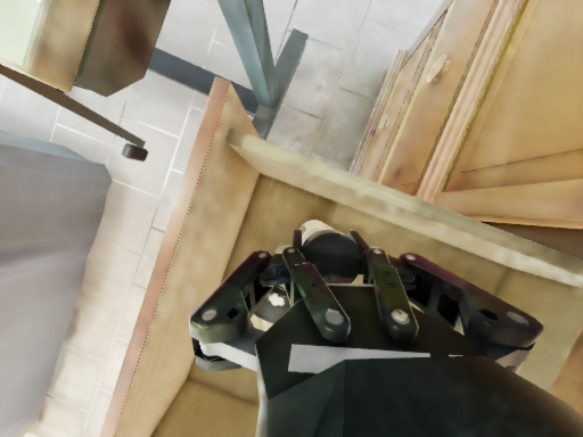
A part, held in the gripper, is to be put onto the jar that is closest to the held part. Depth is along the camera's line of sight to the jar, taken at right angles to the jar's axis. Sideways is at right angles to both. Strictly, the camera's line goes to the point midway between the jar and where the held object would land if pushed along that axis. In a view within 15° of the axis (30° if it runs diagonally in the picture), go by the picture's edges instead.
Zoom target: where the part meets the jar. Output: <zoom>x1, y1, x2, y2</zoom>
<zoom>290, 190, 410, 310</zoom>
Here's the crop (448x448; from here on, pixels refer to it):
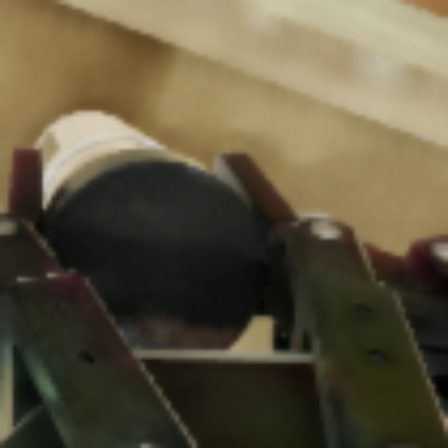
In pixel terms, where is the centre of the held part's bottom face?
(140, 251)
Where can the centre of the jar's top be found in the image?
(125, 226)
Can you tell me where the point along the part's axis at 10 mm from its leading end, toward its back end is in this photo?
(150, 268)
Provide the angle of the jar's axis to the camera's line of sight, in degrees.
16
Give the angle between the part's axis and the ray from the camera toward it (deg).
23
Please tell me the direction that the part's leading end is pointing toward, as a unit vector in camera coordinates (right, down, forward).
[-0.01, -0.14, 0.99]
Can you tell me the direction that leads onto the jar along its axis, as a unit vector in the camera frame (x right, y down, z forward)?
[0.03, -0.07, 1.00]
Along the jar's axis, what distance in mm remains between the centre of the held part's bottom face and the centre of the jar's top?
Unclear at this size: about 16 to 34 mm. A closer look would help.
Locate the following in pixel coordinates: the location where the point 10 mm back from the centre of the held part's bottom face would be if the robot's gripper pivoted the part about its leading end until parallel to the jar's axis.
(148, 265)
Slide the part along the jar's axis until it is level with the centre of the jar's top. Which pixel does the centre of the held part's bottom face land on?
(124, 225)
